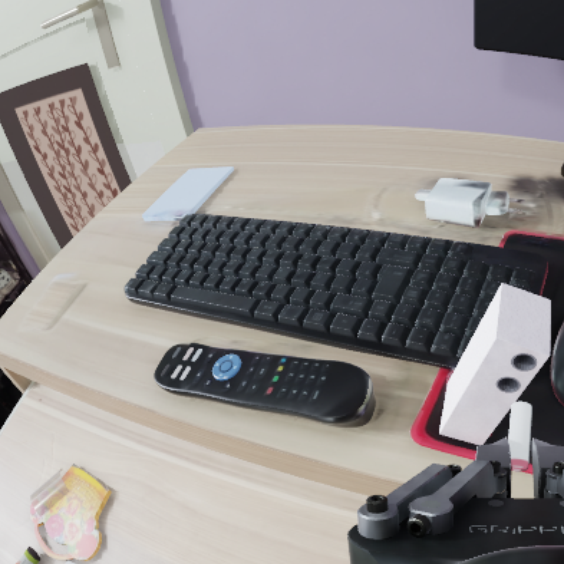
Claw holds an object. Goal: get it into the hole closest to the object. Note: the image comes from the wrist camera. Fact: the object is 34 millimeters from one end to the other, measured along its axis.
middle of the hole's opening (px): [524, 362]
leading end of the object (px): [521, 404]
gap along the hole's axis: 25.8 mm
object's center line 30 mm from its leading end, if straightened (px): [518, 459]
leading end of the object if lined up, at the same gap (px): [521, 404]
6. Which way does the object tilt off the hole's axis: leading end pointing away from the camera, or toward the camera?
toward
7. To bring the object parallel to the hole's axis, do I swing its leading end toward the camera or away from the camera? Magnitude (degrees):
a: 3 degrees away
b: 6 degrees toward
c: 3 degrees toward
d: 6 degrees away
d
